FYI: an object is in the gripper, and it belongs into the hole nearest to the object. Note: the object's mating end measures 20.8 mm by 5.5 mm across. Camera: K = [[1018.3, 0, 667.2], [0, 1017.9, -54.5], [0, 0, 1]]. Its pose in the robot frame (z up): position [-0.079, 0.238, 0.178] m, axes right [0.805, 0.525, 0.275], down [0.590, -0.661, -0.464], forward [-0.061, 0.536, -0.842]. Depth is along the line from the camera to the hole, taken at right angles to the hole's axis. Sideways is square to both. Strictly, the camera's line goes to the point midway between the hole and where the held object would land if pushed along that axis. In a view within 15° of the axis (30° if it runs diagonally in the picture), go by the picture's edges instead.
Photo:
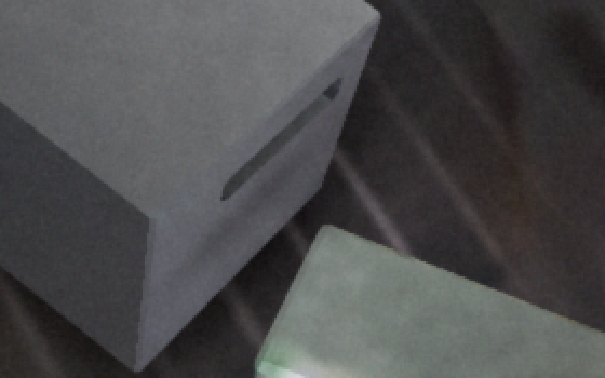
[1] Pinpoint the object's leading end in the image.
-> (285, 293)
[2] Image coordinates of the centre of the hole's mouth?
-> (285, 136)
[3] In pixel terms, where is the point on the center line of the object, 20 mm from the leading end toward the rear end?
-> (430, 349)
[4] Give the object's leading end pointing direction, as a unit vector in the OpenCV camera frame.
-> [-0.93, -0.38, -0.04]
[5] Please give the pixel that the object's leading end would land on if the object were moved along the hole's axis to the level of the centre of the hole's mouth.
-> (208, 234)
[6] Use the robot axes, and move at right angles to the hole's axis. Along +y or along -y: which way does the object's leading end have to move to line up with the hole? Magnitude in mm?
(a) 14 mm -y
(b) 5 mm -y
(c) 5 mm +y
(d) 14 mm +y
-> d
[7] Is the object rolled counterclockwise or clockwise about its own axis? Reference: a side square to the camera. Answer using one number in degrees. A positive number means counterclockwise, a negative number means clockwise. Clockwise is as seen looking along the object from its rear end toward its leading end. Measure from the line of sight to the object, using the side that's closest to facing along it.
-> -23
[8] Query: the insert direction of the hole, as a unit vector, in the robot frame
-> [-1.00, 0.00, 0.00]
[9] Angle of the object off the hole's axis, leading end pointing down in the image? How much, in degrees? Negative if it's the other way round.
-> 15
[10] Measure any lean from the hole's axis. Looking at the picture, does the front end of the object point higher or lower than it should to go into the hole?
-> lower
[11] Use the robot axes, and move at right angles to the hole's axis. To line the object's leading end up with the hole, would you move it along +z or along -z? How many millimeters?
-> +z, 7 mm
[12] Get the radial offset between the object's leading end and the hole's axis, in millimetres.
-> 15 mm
